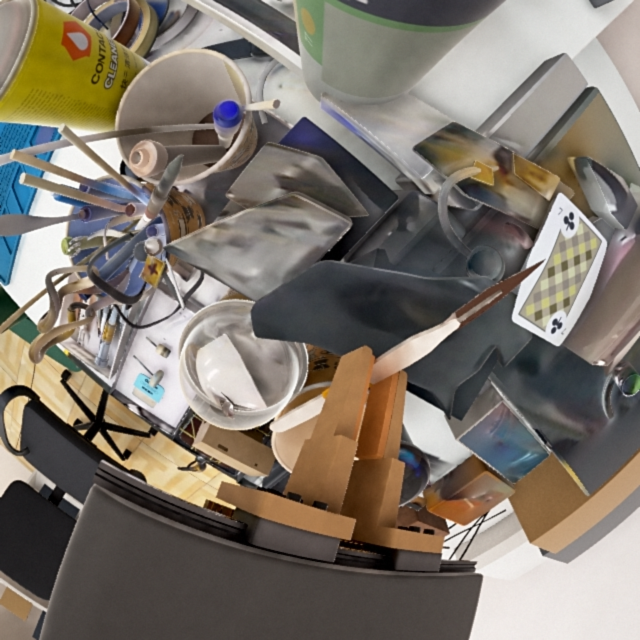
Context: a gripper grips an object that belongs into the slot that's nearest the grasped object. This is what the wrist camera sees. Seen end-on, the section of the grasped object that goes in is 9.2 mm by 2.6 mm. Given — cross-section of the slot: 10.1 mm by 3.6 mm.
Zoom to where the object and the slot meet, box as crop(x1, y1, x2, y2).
crop(190, 390, 310, 510)
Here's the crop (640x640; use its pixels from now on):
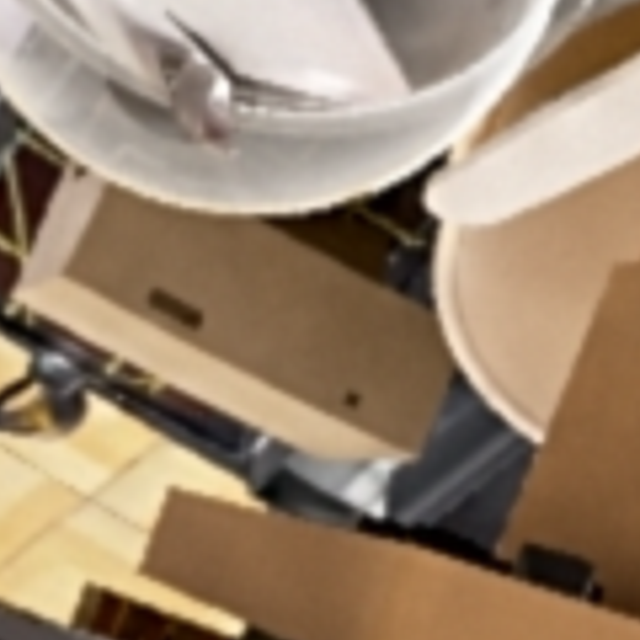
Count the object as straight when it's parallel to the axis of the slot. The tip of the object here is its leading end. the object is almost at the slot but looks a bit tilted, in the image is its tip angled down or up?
its tip is angled down.
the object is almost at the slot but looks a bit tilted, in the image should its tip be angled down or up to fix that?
its tip should be angled up.
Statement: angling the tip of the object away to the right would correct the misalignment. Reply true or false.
true
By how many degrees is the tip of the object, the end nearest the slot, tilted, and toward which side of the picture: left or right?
6° to the left
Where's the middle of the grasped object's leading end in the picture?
[443, 209]
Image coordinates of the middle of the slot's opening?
[175, 308]
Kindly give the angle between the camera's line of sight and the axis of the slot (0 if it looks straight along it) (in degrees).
15°
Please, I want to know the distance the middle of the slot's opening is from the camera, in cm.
29.6 cm
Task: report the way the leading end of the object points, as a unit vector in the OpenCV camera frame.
[-0.59, 0.51, 0.62]
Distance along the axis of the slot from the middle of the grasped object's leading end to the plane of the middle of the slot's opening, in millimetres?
Unclear from nearly end-on: about 107 to 138 mm. A side view would help.
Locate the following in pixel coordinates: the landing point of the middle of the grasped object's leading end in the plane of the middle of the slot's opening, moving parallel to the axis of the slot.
[167, 298]
